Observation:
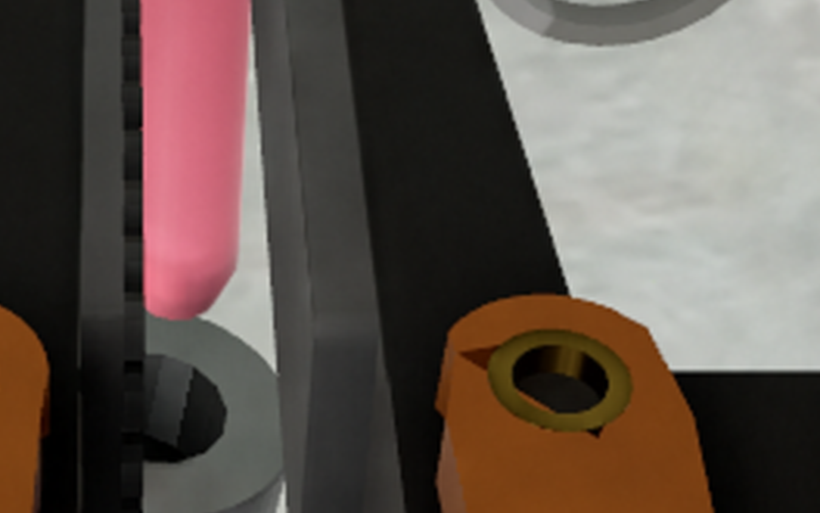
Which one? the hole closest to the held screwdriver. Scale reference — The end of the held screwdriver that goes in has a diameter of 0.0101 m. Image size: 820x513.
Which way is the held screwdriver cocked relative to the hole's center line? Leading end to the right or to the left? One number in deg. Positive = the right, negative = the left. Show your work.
Leading end at [176, 288]
20 mm back along its center line: [187, 111]
If it were straight, that would be at [216, 102]
The difference has a component of 25.8 px to the left
At about 13.05 px/mm, that's 25.8 / 13.05 = 2.0 mm
Its tail end leans asin(2.0 / 20) = 6° that way, so its leading end points to the right
=> 6

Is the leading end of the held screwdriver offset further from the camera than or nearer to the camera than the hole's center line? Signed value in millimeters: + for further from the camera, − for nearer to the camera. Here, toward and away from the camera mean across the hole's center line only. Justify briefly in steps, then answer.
Leading end at [176, 288], hole at [152, 406]
Gap along the axis ≈ 12.2 mm
Pushed straight in, it lands at [154, 391]
Its miss has a component of 14.7 px further from the camera
Scale that way ≈ 8.51 px/mm
Offset = 14.7 / 8.51 = 1.7 mm
=> 1.7

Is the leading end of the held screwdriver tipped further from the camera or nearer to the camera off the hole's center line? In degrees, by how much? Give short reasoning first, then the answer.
If it were straight, the held screwdriver would be seen about 47° from end-on
It's seen about 42° from end-on
Its tail end leans 47 - 42 = 5° nearer to the camera, so its leading end points further from the camera
=> 5 degrees further

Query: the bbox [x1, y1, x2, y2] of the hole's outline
[78, 352, 226, 463]

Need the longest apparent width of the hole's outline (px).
149

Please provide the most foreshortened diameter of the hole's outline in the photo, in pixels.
107

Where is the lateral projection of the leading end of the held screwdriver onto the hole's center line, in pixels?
[175, 303]
